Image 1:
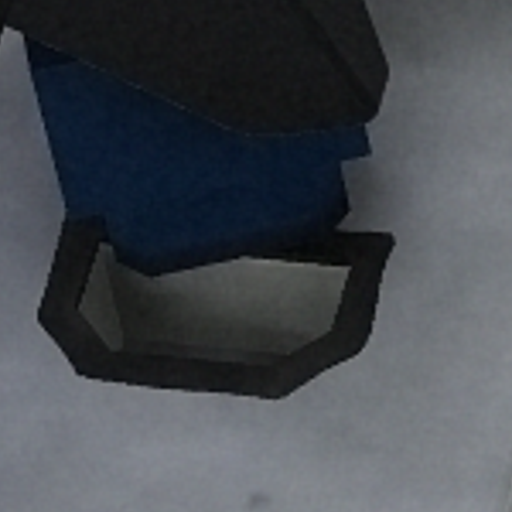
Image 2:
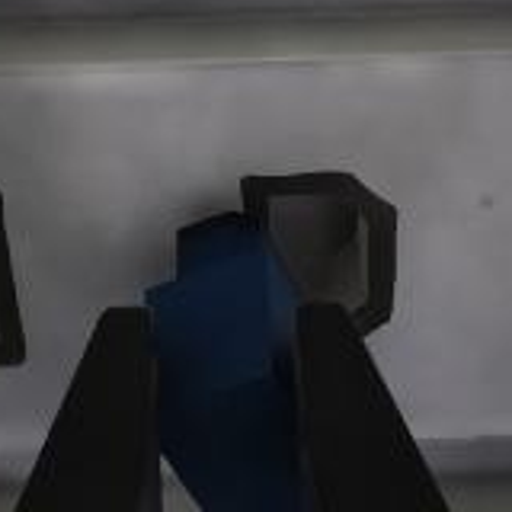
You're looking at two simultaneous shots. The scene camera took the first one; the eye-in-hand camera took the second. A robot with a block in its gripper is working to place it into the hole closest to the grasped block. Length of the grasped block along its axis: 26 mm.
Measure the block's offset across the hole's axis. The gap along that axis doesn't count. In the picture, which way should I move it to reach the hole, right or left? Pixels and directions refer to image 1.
left
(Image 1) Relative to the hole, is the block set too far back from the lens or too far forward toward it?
Too far back from the lens, 6.5 mm.
